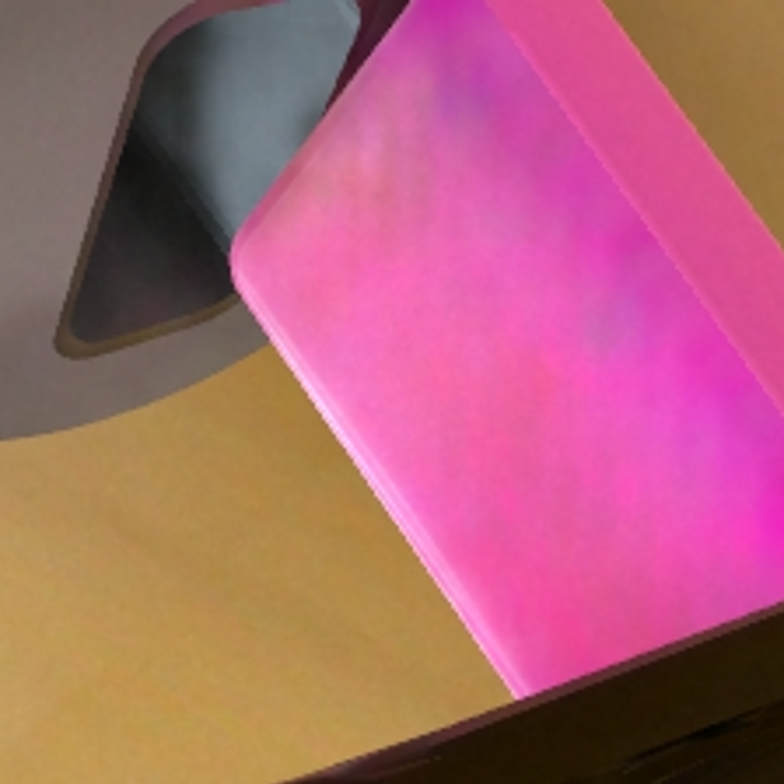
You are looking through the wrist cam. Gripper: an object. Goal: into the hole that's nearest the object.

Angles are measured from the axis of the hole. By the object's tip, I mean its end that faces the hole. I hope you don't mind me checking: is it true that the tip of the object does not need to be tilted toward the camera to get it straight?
Yes
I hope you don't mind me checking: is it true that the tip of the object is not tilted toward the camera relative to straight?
No
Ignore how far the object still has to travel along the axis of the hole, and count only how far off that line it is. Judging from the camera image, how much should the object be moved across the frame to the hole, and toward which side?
9.2 mm toward the left
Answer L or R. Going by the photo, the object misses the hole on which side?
R
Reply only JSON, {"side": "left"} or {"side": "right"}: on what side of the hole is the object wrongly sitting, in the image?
{"side": "right"}
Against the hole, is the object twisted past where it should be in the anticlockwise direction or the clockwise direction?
clockwise
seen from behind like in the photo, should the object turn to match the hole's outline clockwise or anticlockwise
anticlockwise
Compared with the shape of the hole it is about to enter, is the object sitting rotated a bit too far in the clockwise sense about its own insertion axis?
Yes
